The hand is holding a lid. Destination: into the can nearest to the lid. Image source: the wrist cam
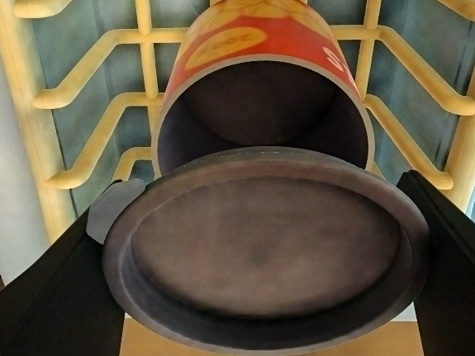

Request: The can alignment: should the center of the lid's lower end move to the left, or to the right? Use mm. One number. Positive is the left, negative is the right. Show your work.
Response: Leading end at (265, 247), can at (262, 158)
Gap along the axis ≈ 39.3 mm
Pushed straight in, it lands at (260, 150)
Its miss has a component of 1.6 px to the left
Scale that way ≈ 3.6 px/mm
Offset = 1.6 / 3.6 = 0.4 mm
So: -0.4
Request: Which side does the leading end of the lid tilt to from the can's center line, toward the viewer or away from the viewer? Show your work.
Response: If it were straight, the lid would be seen about 43° from end-on
It's seen about 52° from end-on
Its back end leans 52 - 43 = 9° away from the viewer, so its leading end points toward the viewer
So: Toward
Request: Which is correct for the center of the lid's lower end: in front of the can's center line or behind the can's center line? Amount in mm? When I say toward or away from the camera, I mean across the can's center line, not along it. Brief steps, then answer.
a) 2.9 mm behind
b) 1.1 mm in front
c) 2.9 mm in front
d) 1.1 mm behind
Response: Leading end at (265, 247), can at (262, 158)
Gap along the axis ≈ 39.3 mm
Pushed straight in, it lands at (260, 150)
Its miss has a component of 8.7 px toward the viewer
Scale that way ≈ 3.03 px/mm
Offset = 8.7 / 3.03 = 2.9 mm
So: c
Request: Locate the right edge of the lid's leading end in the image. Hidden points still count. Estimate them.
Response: (400, 241)
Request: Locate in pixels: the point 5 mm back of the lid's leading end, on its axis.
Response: (265, 266)
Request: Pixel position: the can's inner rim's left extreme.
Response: (157, 164)
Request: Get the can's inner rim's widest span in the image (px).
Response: 211
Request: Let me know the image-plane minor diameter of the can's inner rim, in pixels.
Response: 178
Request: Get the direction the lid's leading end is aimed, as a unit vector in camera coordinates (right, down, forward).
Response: [-0.01, -0.70, 0.71]
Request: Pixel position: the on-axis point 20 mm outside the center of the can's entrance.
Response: (264, 202)
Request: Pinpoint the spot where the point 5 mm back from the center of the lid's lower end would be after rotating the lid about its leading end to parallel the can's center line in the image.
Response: (265, 264)
